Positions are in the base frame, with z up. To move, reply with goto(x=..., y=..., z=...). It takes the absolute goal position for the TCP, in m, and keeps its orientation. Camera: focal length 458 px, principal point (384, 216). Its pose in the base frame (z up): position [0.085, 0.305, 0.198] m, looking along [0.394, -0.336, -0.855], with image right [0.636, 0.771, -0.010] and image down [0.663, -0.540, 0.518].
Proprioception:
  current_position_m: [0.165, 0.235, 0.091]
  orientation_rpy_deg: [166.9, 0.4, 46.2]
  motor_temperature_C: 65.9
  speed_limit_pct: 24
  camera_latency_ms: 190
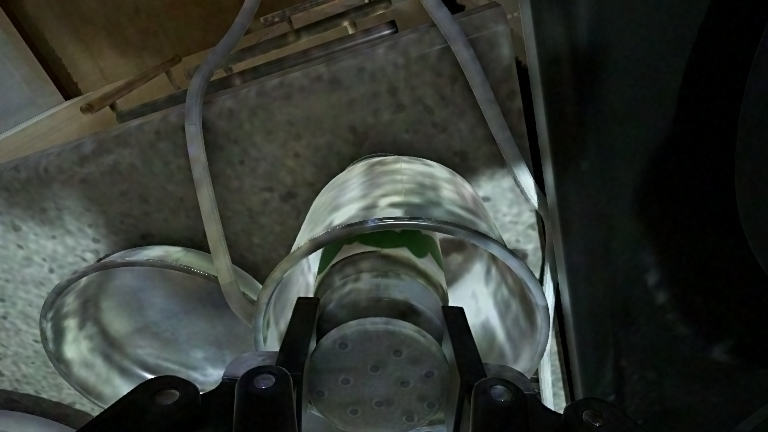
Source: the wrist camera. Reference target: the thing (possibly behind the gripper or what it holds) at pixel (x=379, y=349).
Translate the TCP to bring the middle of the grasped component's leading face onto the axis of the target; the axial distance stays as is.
goto(x=0.167, y=0.233, z=0.091)

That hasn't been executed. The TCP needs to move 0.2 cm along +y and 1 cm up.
goto(x=0.165, y=0.237, z=0.101)
